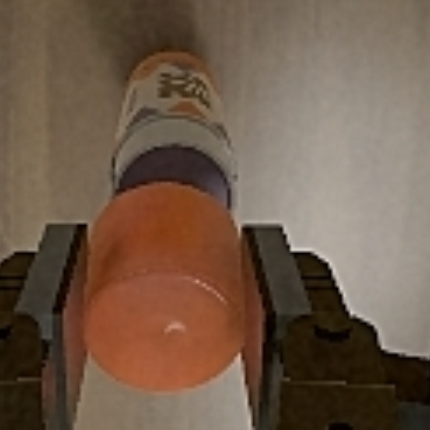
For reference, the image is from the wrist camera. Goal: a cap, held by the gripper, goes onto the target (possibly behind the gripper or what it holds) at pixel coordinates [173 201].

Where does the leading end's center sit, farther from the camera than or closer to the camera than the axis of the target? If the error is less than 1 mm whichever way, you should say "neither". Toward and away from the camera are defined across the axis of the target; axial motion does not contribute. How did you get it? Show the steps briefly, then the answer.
Leading end at (165, 247), target at (173, 201)
Gap along the axis ≈ 16.5 mm
Pushed straight on, it lands at (165, 216)
Its miss has a component of 15.0 px farther from the camera
Scale that way ≈ 4.81 px/mm
Offset = 15.0 / 4.81 = 3.1 mm
=> Farther

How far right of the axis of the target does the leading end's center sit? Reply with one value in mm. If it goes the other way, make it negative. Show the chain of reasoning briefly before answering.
Leading end at (165, 247), target at (173, 201)
Gap along the axis ≈ 16.5 mm
Pushed straight on, it lands at (165, 216)
Its miss has a component of 7.9 px left
Scale that way ≈ 5.1 px/mm
Offset = 7.9 / 5.1 = 1.5 mm
=> -1.5

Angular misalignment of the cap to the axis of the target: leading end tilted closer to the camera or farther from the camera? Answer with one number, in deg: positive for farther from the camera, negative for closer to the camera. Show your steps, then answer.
Leading end at (165, 247)
20 mm back along its center line: (163, 316)
If it were straight, that would be at (164, 294)
The difference has a component of 24.0 px farther from the camera
At about 5.59 px/mm, that's 24.0 / 5.59 = 4.3 mm
Its rear end leans asin(4.3 / 20) = 12° that way, so its leading end points closer to the camera
=> -12

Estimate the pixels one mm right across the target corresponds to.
5.1

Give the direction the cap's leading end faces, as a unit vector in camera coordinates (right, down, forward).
[0.02, -0.55, 0.83]
